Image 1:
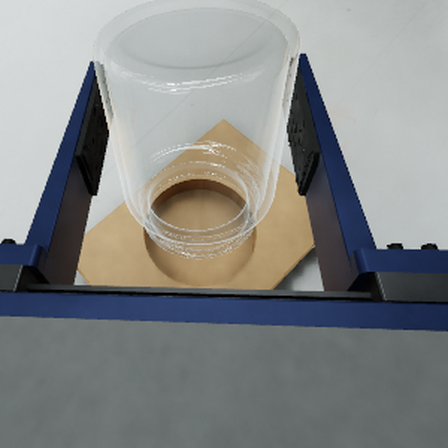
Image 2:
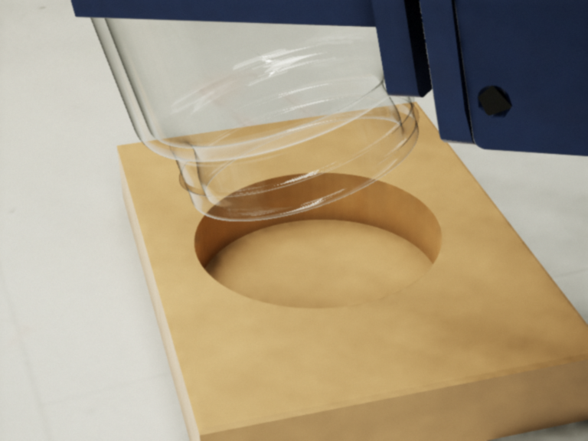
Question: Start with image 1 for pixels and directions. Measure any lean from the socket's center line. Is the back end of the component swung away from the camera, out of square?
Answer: Yes
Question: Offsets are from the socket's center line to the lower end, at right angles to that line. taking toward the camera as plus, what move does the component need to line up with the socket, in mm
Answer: +3.0 mm
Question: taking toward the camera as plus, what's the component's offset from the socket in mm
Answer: -3.0 mm
